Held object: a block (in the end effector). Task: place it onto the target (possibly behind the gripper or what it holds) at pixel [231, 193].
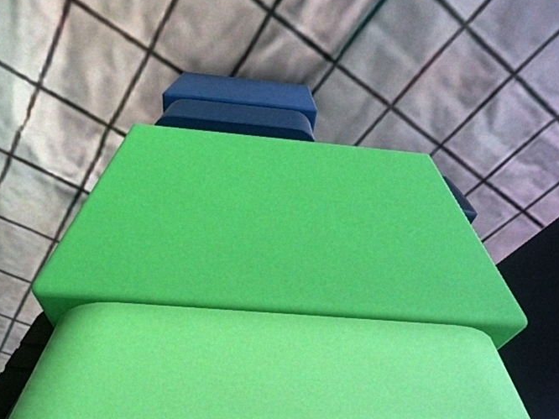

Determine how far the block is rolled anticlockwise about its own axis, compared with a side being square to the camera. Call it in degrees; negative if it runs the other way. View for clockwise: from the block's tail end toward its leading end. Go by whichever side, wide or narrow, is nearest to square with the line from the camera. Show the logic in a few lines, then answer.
Across its leading end, its midline runs from (149, 226) to (383, 245)
Square to the camera, that would run from (151, 234) to (386, 238)
So it's rolled about 6° clockwise
Answer: -6
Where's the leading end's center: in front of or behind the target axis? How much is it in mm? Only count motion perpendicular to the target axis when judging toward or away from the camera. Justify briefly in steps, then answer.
Leading end at (269, 236), target at (231, 193)
Gap along the axis ≈ 42.0 mm
Pushed straight on, it lands at (269, 163)
Its miss has a component of 33.7 px toward the viewer
Scale that way ≈ 2.25 px/mm
Offset = 33.7 / 2.25 = 15.0 mm
Answer: 15.0 mm in front
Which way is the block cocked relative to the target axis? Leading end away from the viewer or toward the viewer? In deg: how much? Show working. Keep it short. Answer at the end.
If it were straight, the block would be seen about 40° from end-on
It's seen about 50° from end-on
Its tail end leans 50 - 40 = 10° away from the viewer, so its leading end points toward the viewer
Answer: 10 degrees toward
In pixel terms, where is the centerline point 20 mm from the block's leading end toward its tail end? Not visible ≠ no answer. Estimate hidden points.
(267, 306)
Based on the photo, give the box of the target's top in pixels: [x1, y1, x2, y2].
[148, 111, 321, 256]
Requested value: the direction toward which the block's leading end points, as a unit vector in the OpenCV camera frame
[0.01, -0.64, 0.77]
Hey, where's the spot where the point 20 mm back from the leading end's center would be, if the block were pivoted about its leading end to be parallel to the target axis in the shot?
(268, 296)
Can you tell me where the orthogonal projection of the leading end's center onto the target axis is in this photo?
(216, 272)
